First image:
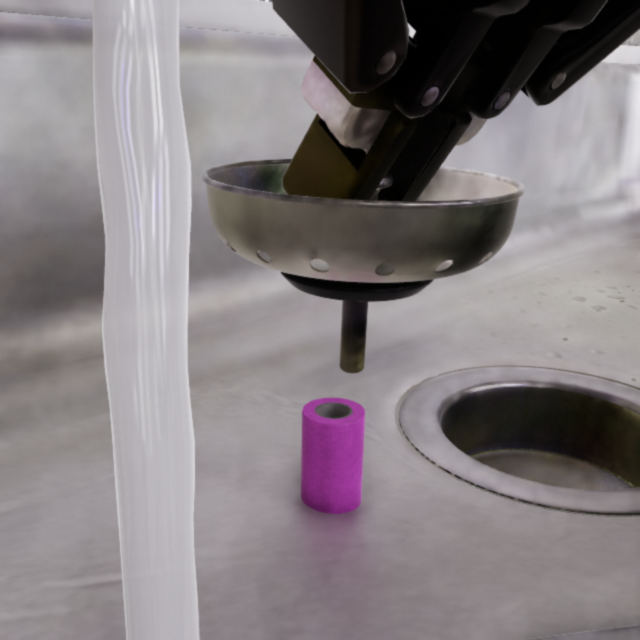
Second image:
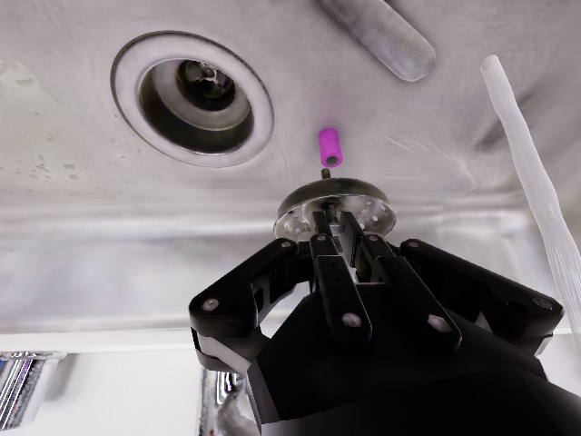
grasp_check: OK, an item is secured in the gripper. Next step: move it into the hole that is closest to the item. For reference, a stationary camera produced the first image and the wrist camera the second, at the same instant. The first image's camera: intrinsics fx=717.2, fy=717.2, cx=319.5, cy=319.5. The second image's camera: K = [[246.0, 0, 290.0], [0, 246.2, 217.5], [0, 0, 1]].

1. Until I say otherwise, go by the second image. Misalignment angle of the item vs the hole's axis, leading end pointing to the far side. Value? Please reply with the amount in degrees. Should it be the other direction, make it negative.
0.8
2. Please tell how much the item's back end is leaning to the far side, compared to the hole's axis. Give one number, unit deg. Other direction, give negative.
-0.8
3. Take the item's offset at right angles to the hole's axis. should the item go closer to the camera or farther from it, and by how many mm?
farther from the camera, 1.7 mm
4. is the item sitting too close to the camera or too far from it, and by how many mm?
too close to the camera, 1.7 mm
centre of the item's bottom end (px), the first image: [351, 370]
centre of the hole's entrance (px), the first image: [333, 410]
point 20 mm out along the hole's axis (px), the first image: [335, 340]
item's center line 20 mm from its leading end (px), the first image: [355, 299]
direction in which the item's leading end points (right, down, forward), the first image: [-0.03, 0.95, 0.32]
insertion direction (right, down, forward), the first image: [-0.02, 0.95, 0.31]
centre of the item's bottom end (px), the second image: [325, 170]
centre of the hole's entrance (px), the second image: [332, 160]
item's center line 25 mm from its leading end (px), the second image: [328, 197]
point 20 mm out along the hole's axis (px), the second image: [335, 180]
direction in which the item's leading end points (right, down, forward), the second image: [-0.03, -0.86, 0.51]
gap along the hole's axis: 10.0 mm
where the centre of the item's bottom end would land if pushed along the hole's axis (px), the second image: [323, 160]
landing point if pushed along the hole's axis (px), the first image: [350, 403]
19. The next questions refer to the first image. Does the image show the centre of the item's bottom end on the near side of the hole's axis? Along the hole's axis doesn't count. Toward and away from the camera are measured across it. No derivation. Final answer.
no
